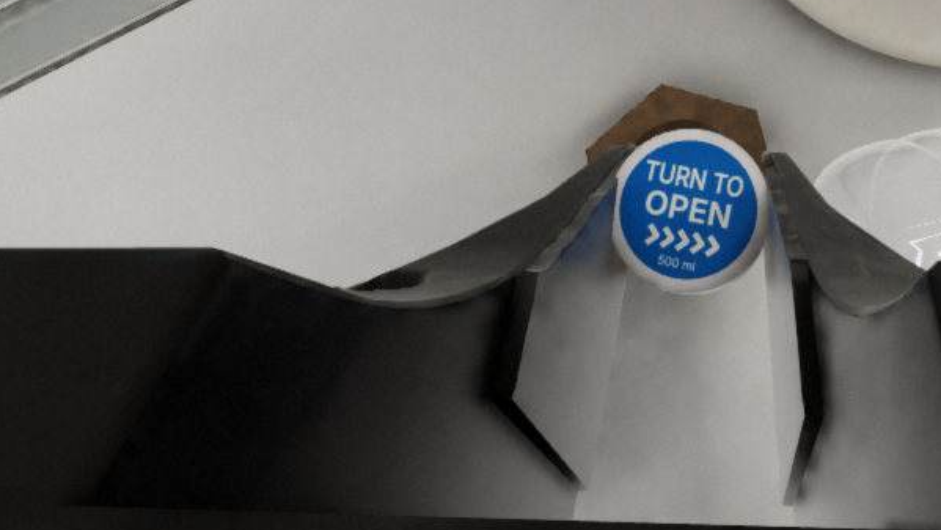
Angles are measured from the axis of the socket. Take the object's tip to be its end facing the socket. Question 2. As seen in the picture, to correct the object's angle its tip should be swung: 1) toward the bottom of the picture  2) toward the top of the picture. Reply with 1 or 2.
1

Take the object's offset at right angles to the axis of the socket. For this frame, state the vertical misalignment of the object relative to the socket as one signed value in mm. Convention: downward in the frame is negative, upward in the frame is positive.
-15.5 mm

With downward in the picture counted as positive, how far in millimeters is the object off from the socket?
+15.5 mm

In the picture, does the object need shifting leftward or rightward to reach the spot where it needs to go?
It needs shifting leftward.
